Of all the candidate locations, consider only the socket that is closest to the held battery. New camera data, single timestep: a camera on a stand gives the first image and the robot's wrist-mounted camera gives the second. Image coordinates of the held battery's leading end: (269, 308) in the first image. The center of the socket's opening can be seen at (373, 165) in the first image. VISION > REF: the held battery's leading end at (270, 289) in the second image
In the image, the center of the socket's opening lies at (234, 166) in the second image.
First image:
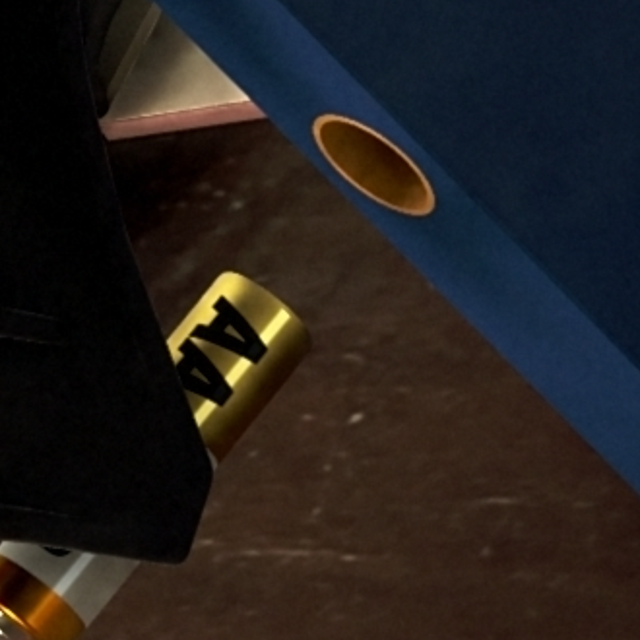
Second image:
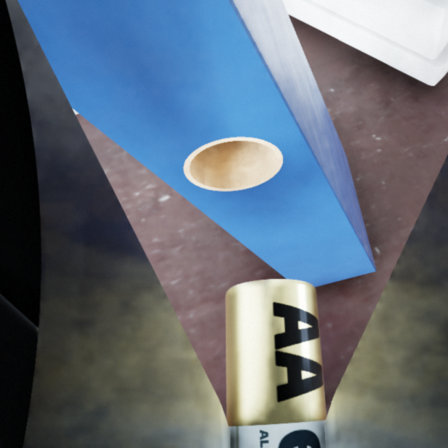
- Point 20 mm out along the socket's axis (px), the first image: (277, 289)
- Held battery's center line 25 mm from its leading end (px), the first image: (137, 470)
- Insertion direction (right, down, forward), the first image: [0.59, -0.75, 0.32]
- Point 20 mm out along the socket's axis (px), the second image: (249, 273)
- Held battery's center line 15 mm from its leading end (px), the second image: (275, 393)
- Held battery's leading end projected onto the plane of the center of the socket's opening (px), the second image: (250, 159)
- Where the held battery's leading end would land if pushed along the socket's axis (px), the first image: (383, 159)
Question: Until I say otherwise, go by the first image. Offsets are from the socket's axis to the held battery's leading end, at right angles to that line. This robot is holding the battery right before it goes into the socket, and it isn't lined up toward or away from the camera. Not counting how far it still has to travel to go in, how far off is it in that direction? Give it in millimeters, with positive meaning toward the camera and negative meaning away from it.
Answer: +3 mm
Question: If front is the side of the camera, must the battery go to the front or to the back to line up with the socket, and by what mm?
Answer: To the back, 3 mm.
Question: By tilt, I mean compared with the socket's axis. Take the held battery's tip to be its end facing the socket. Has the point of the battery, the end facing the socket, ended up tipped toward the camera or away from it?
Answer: Toward the camera
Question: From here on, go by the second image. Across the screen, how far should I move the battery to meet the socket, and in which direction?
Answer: 3 mm to the left
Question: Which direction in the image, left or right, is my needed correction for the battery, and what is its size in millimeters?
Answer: Left, 3 mm
